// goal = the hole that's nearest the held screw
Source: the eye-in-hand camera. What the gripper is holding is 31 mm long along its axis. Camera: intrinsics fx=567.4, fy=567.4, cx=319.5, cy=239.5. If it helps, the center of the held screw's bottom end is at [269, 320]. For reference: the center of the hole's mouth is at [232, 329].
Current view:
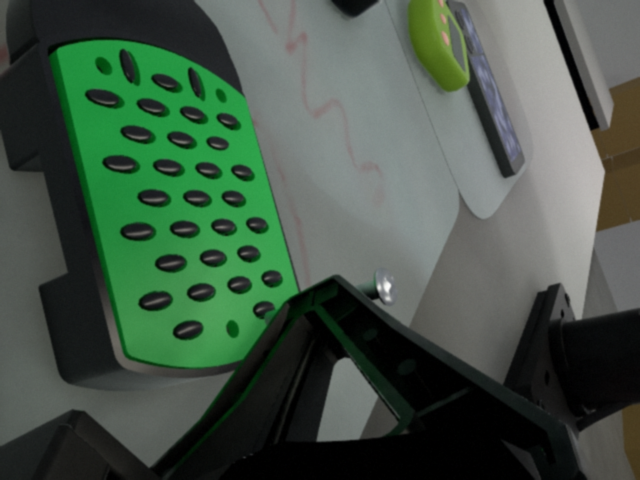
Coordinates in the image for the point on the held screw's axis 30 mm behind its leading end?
[387, 286]

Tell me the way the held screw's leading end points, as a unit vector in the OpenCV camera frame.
[-0.82, 0.29, 0.49]

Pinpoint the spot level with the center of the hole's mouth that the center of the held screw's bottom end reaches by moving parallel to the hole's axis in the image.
[228, 331]

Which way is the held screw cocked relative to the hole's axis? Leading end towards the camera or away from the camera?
Towards

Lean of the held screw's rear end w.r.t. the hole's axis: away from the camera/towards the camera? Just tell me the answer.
Away

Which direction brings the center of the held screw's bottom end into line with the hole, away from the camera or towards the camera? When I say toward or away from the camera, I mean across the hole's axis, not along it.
Away
